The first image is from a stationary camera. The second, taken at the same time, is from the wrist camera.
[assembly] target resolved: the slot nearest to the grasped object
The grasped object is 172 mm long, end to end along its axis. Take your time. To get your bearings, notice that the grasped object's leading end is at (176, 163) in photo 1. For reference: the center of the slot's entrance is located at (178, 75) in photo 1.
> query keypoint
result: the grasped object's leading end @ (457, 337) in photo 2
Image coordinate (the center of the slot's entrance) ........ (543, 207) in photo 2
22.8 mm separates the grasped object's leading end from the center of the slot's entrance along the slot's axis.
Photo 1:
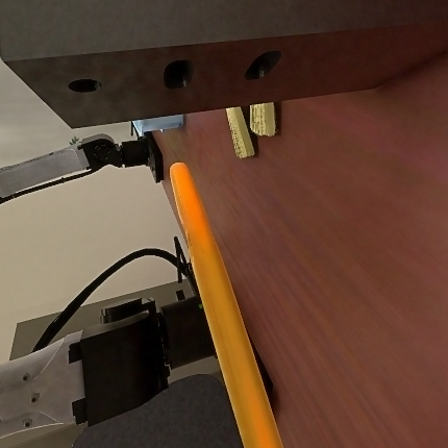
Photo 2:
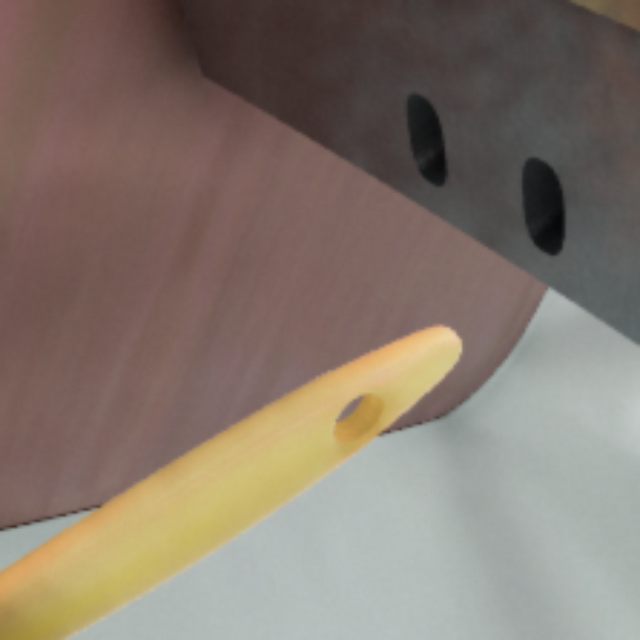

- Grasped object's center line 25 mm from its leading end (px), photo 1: (209, 271)
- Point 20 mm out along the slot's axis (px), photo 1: (192, 151)
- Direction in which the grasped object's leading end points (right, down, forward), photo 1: [-0.30, -0.94, 0.15]
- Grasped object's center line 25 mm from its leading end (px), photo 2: (298, 441)
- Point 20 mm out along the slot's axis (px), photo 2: (444, 287)
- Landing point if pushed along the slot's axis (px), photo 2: (569, 244)
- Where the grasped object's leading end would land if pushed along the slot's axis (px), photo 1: (160, 71)
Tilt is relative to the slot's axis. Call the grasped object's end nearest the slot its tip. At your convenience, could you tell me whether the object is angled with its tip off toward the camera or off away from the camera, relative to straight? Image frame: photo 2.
Toward
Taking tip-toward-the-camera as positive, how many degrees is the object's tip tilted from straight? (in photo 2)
5 degrees
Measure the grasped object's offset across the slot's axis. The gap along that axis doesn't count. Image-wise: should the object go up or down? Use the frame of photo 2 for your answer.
Up
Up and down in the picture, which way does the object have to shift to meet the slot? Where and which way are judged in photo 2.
Up
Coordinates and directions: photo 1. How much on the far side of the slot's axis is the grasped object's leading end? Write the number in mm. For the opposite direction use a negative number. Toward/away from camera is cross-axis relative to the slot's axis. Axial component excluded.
-4.5
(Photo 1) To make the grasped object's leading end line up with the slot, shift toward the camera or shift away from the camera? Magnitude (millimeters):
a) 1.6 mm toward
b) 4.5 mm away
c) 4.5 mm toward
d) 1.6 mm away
b
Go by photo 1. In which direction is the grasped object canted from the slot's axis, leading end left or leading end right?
Left
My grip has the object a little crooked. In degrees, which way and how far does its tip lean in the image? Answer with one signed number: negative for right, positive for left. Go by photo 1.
7°
